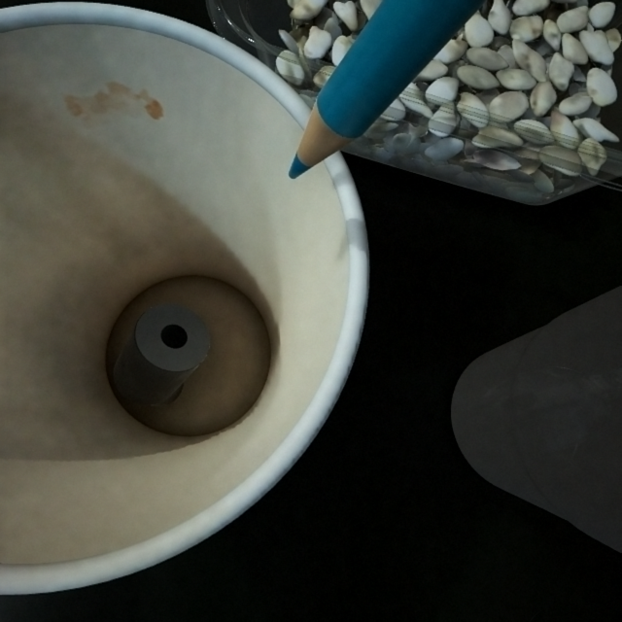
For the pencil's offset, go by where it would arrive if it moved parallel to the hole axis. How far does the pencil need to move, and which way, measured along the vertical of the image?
9.0 mm toward the top

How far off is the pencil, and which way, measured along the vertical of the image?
9.0 mm toward the bottom

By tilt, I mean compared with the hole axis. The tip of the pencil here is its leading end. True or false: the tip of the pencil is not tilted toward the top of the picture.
False

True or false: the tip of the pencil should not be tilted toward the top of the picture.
True

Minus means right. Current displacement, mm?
3.1 mm

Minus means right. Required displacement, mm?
-3.1 mm

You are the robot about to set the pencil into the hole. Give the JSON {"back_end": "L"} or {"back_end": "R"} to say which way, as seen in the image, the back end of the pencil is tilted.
{"back_end": "L"}

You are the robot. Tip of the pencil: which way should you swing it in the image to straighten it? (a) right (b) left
b

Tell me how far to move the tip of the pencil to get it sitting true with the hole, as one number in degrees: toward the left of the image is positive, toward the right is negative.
3°
